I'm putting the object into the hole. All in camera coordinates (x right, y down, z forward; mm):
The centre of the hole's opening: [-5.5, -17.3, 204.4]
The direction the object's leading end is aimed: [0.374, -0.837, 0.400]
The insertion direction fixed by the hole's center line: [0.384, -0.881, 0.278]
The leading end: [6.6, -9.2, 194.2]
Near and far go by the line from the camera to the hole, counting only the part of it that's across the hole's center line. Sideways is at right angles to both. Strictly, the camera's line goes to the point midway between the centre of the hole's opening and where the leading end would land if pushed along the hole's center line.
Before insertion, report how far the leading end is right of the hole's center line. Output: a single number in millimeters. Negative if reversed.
+14.0
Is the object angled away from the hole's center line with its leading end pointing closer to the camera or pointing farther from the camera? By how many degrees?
7° farther
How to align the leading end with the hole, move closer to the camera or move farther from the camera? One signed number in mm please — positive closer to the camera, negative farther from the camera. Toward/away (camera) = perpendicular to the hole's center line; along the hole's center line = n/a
-9.4
